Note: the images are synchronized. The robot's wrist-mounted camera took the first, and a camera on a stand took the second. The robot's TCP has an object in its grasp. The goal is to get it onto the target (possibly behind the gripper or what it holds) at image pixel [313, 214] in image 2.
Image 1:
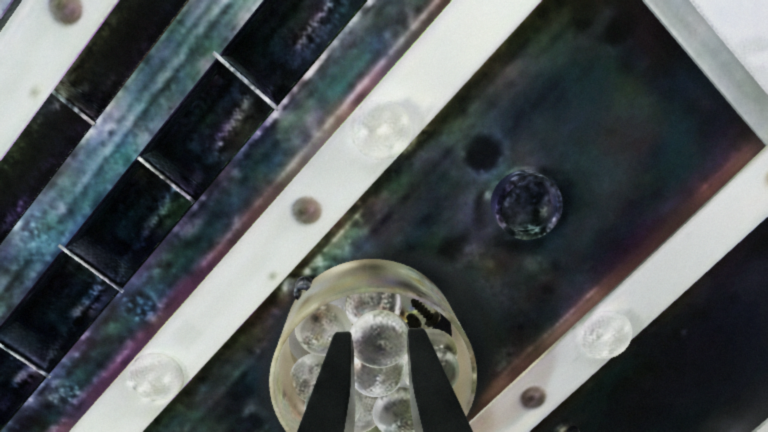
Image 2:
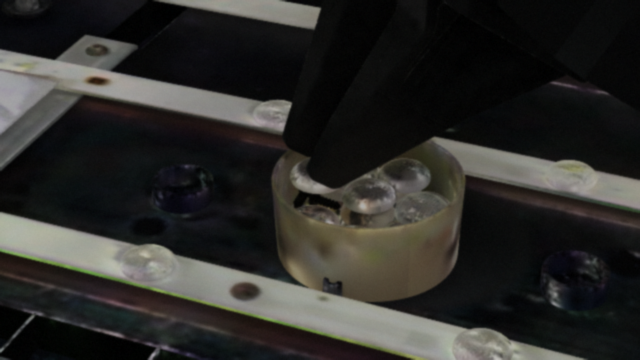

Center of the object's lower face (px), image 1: [379, 337]
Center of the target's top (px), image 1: [373, 311]
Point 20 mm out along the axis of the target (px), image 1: [376, 350]
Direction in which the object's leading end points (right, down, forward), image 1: [-0.04, -0.28, 0.96]
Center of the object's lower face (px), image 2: [318, 179]
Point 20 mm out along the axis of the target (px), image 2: [314, 153]
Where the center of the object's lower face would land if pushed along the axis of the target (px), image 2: [317, 210]
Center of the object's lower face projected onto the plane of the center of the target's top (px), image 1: [378, 317]

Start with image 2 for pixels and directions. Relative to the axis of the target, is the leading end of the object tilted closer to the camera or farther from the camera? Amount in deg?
Farther, 1°

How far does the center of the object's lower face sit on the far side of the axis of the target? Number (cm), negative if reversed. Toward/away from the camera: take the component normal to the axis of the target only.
+0.2

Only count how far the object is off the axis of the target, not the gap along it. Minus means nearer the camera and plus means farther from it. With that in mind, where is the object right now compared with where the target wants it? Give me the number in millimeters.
+2 mm

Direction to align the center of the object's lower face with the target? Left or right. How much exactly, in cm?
Left, 0.1 cm

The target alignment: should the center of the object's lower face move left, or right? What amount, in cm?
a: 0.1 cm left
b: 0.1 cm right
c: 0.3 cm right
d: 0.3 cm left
a

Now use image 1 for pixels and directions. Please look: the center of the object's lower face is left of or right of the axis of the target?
Right

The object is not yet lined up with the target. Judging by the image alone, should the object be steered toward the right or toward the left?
Toward the left

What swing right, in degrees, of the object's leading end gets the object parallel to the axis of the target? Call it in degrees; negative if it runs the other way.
0
